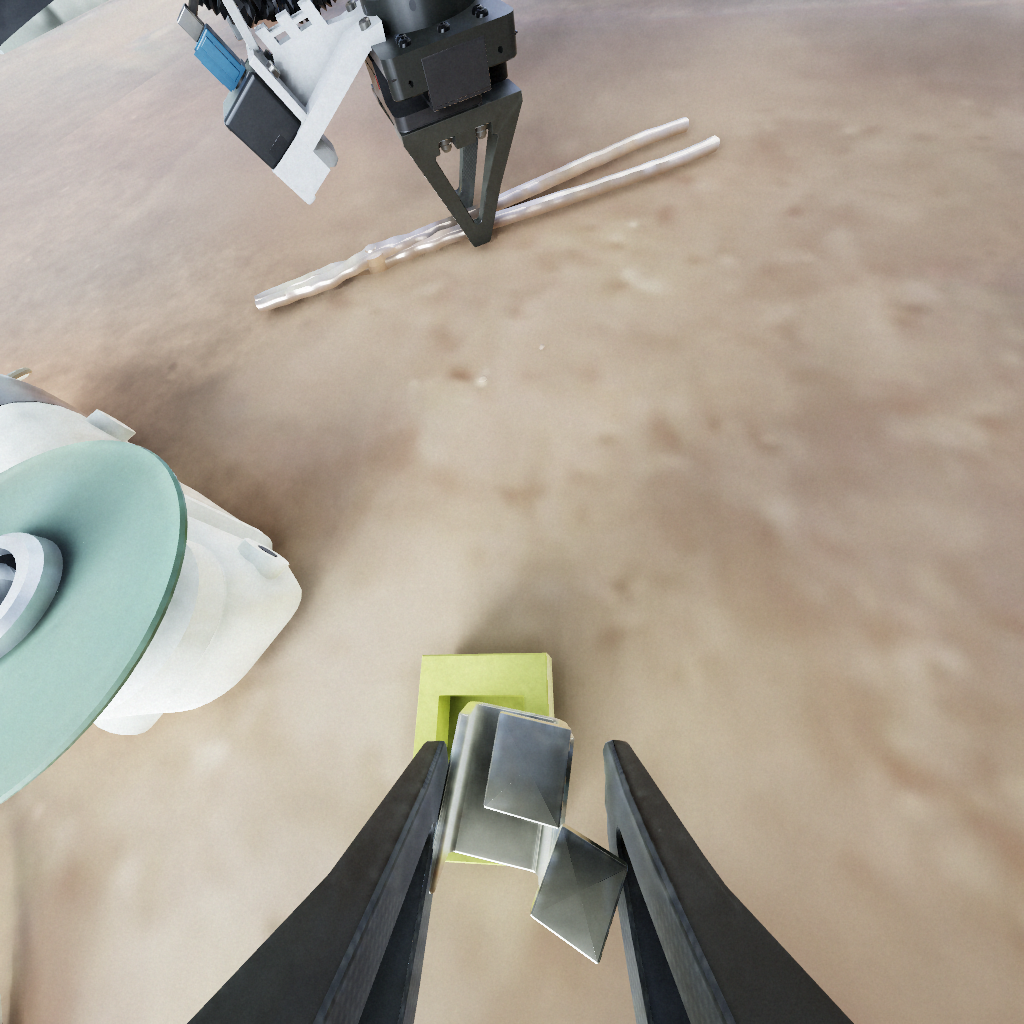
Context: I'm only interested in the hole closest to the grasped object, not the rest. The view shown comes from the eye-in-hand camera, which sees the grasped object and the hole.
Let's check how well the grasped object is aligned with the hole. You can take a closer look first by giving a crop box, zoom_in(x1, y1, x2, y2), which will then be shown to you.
zoom_in(370, 630, 680, 940)
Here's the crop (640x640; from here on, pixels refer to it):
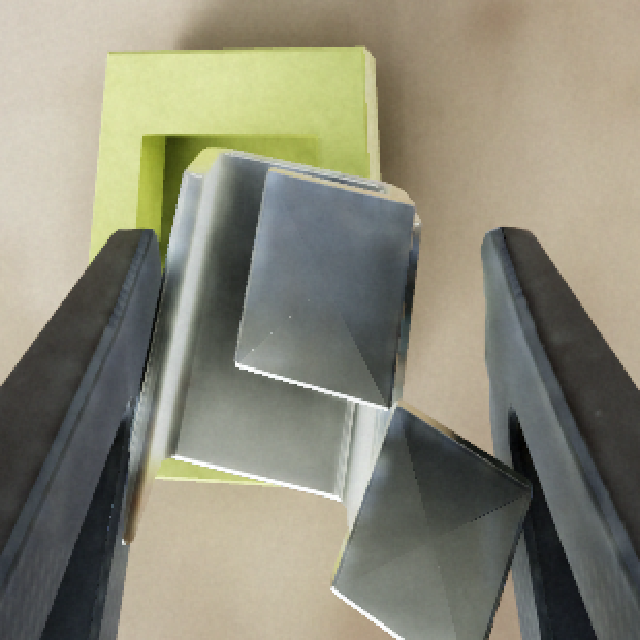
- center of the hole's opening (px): (225, 265)
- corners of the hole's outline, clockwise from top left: (142, 134), (318, 134), (323, 419), (123, 409)
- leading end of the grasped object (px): (281, 308)
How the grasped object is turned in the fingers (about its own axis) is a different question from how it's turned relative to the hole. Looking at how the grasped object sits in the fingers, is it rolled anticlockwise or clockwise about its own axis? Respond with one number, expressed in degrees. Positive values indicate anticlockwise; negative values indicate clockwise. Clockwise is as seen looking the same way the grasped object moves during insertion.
-10
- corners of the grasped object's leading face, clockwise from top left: (213, 144), (398, 184), (358, 494), (154, 443)
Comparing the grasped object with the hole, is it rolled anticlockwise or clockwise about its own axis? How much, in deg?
11° clockwise
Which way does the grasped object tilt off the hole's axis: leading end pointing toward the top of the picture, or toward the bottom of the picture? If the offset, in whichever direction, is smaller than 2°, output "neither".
up
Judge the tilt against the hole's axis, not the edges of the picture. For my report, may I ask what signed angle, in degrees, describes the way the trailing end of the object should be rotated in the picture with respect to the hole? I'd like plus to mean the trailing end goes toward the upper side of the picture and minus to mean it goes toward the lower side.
+6°
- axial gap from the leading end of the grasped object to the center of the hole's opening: 0.0131 m
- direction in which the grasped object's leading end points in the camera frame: [0.03, 0.32, 0.95]
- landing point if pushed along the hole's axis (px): (296, 284)
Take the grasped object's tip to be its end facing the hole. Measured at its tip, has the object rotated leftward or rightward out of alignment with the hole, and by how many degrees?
Leftward, 7°
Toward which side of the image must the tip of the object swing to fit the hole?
Right
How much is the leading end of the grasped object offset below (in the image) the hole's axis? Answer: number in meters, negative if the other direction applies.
0.0020
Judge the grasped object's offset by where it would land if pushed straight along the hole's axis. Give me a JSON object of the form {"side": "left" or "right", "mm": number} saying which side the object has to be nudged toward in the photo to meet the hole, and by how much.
{"side": "left", "mm": 10.2}
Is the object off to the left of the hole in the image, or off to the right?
It's off to the right.
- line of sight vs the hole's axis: 16°
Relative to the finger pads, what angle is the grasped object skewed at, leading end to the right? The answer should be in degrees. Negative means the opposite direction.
0
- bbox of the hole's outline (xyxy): [123, 134, 323, 419]
